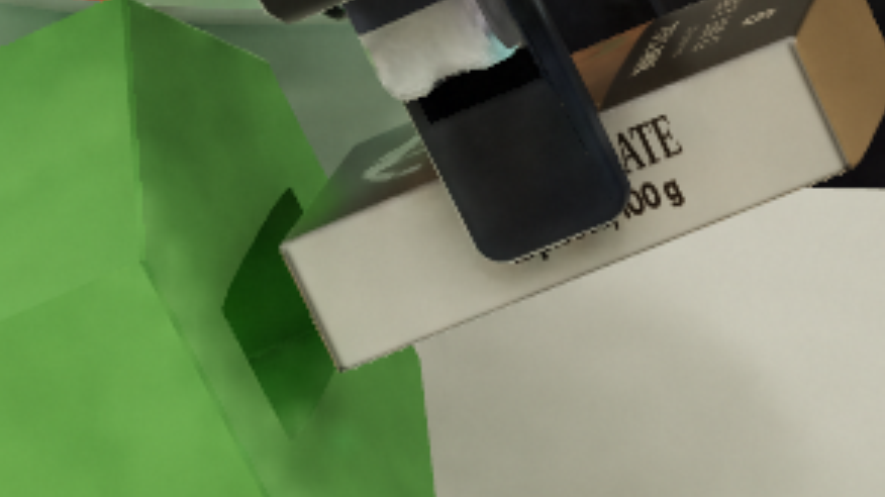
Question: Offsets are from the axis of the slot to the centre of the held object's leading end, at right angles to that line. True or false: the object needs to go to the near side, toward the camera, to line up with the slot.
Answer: False

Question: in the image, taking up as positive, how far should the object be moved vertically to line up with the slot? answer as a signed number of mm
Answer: -3.5 mm
